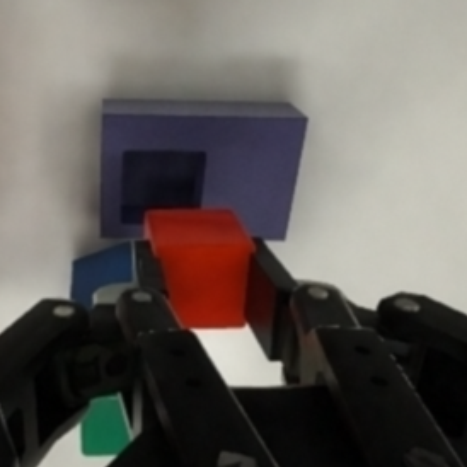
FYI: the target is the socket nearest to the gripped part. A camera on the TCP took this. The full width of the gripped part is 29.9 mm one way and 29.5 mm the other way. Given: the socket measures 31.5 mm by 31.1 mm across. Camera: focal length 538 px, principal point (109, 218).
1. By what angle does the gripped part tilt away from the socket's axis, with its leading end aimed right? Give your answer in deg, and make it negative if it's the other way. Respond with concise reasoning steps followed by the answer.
Leading end at (186, 247)
30 mm back along its center line: (202, 290)
If it were straight, that would be at (199, 296)
The difference has a component of 4.2 px right
At about 3.39 px/mm, that's 4.2 / 3.39 = 1.2 mm
Its back end leans asin(1.2 / 30) = 2° that way, so its leading end points left
=> -2
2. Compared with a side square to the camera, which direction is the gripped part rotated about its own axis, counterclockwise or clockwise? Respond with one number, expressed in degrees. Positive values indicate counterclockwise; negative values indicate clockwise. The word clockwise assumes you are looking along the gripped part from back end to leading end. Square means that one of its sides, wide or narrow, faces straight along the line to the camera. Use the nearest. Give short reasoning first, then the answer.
Across its leading end, its midline runs from (143, 247) to (228, 246)
Square to the camera, that would run from (146, 261) to (227, 232)
So it's rolled about 21° clockwise
=> -21
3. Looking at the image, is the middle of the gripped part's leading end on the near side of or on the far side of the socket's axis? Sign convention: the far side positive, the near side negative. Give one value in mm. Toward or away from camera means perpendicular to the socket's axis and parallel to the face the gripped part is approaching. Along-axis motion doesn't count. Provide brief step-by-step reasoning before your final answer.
Leading end at (186, 247), socket at (162, 188)
Gap along the axis ≈ 27.3 mm
Pushed straight in, it lands at (177, 213)
Its miss has a component of 27.1 px to the far side
Scale that way ≈ 2.32 px/mm
Offset = 27.1 / 2.32 = 11.7 mm
=> 11.7
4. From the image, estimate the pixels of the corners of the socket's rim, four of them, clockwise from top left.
(122, 149), (207, 151), (199, 225), (120, 224)
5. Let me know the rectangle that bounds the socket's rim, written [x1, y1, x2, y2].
[120, 149, 207, 225]
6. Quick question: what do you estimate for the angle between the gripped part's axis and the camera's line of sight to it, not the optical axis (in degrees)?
27°
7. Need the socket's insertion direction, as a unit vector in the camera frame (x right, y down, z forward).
[0.00, -0.44, 0.90]
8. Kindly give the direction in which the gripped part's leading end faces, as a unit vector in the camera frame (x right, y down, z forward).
[-0.03, -0.38, 0.92]
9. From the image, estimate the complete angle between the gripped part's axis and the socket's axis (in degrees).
4°
